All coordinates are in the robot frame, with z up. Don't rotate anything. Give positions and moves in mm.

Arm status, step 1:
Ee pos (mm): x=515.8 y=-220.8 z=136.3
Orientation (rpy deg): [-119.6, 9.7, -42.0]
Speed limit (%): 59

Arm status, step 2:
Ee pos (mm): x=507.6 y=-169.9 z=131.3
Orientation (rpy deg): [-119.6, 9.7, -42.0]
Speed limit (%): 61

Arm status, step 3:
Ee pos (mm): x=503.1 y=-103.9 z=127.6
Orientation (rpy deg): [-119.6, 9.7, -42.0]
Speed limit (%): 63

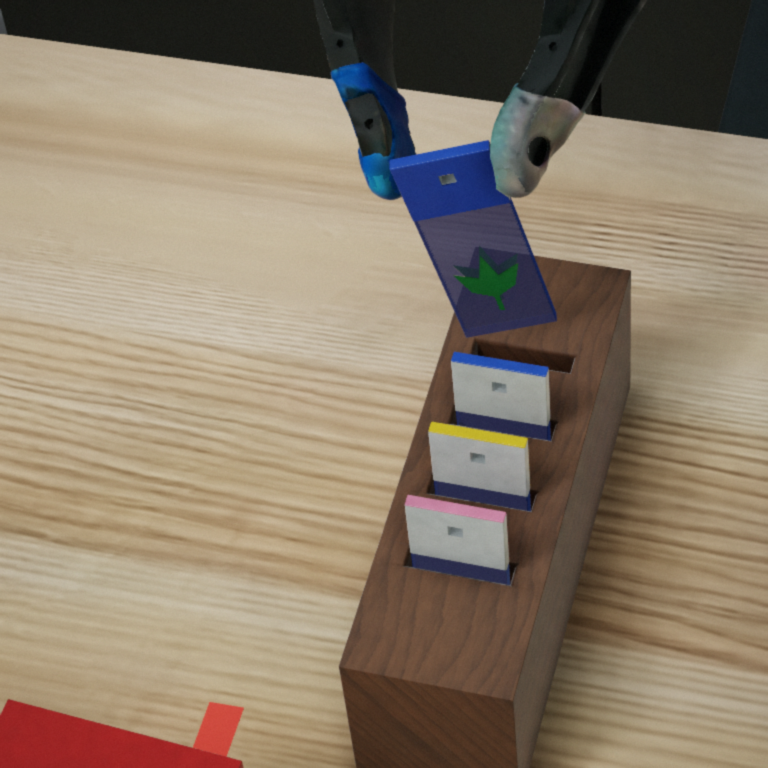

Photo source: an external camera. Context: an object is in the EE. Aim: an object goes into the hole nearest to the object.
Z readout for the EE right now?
127.6
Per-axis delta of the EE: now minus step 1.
x=-12.7 y=116.9 z=-8.7
